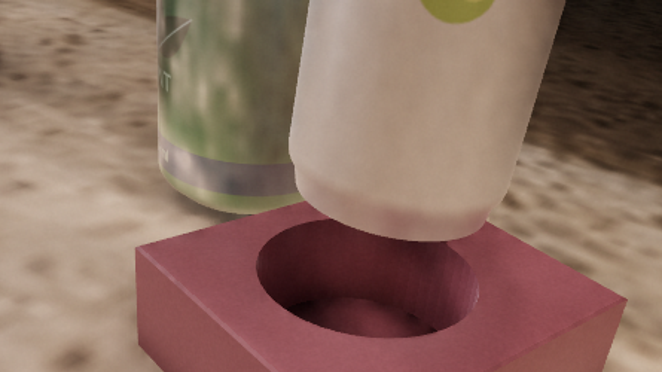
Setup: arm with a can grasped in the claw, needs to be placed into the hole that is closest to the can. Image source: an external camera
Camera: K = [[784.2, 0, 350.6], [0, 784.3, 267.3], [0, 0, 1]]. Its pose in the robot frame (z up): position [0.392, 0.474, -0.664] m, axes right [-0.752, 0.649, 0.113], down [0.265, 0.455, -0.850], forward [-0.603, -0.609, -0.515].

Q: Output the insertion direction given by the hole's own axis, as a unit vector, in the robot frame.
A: [0.00, 0.00, -1.00]
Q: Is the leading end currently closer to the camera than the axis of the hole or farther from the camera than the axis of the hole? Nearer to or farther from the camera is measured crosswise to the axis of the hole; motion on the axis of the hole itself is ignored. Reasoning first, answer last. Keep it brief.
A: Leading end at [390, 196], hole at [368, 271]
Gap along the axis ≈ 21.3 mm
Pushed straight in, it lands at [379, 270]
Its miss has a component of 2.8 px farther from the camera
Scale that way ≈ 1.99 px/mm
Offset = 2.8 / 1.99 = 1.4 mm
Answer: Farther
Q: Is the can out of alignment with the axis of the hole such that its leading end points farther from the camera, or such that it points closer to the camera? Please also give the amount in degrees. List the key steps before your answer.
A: If it were straight, the can would be seen about 65° from end-on
It's seen about 67° from end-on
Its tail end leans 67 - 65 = 2° farther from the camera, so its leading end points closer to the camera
Answer: 2° closer
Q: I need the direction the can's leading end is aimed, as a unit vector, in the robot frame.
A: [0.07, -0.02, -1.00]
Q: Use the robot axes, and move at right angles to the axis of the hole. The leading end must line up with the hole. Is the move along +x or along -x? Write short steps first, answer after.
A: Move right ≈ -2.8 mm, along [-0.69, 0.73, 0.00]
Move farther from the camera ≈ -1.4 mm, along [-0.73, -0.69, 0.00]
x: -2.8 × -0.69 + -1.4 × -0.73 = 3.0 mm
Answer: +x
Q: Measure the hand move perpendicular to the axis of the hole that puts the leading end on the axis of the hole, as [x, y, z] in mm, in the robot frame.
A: [2.9, -1.1, 0.0]
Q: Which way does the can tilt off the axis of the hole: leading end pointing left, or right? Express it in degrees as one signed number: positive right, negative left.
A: -4
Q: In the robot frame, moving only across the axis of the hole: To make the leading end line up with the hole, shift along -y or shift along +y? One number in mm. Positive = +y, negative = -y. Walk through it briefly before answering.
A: Move right ≈ -2.8 mm, along [-0.69, 0.73, 0.00]
Move farther from the camera ≈ -1.4 mm, along [-0.73, -0.69, 0.00]
y: -2.8 × 0.73 + -1.4 × -0.69 = -1.1 mm
Answer: -1.1
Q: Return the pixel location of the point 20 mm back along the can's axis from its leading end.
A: [408, 118]
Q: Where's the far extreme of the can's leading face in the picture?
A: [395, 161]
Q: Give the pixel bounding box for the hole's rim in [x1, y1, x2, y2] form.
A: [255, 218, 479, 338]
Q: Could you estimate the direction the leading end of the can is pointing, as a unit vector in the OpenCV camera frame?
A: [-0.18, 0.85, 0.49]
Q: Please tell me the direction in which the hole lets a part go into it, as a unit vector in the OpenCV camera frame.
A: [-0.11, 0.85, 0.51]
